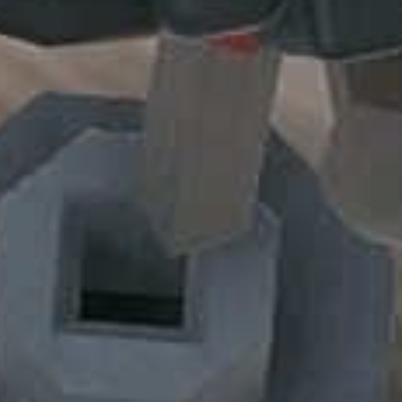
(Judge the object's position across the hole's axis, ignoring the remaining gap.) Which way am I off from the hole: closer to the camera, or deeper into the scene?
Deeper into the scene.
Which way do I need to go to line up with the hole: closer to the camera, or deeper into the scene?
Closer to the camera.
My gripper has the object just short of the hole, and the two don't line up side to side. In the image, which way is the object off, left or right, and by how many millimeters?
Right, 4.1 mm
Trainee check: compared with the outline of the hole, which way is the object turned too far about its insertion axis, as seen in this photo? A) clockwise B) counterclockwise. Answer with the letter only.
B
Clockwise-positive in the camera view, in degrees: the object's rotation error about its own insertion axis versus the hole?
-29°
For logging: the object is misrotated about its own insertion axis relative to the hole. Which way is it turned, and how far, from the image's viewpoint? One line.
counterclockwise 29 degrees
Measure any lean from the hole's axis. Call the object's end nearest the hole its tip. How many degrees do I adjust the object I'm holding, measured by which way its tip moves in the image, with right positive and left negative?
4°
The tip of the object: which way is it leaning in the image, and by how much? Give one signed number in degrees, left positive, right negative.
4°
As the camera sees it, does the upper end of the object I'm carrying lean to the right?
Yes
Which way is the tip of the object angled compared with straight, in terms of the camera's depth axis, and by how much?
Toward the camera, 18°
